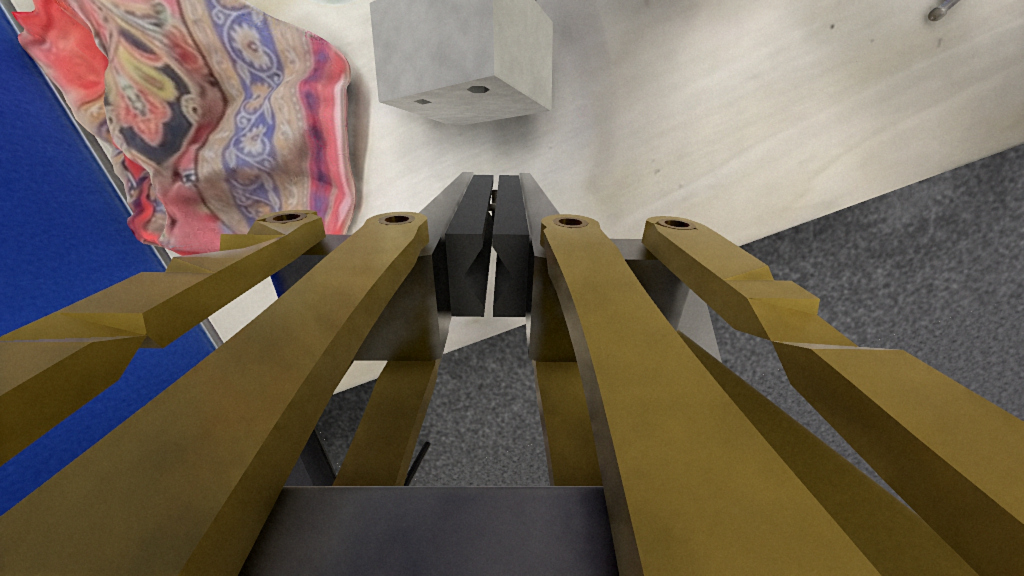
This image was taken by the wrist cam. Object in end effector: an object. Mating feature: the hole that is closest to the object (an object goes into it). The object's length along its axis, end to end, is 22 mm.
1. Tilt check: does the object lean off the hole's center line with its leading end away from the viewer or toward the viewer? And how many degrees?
away, 2°

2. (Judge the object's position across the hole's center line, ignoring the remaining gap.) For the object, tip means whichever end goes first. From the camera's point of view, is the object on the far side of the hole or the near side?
The far side

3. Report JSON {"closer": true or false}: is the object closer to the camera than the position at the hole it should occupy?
{"closer": false}

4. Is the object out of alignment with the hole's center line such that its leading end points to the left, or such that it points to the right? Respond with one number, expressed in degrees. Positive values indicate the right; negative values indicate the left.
+1
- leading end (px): (495, 189)
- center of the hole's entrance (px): (478, 89)
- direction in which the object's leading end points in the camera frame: [0.00, -0.98, -0.19]
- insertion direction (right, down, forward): [-0.01, -0.97, -0.23]
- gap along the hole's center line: 35 mm
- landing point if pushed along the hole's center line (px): (493, 91)
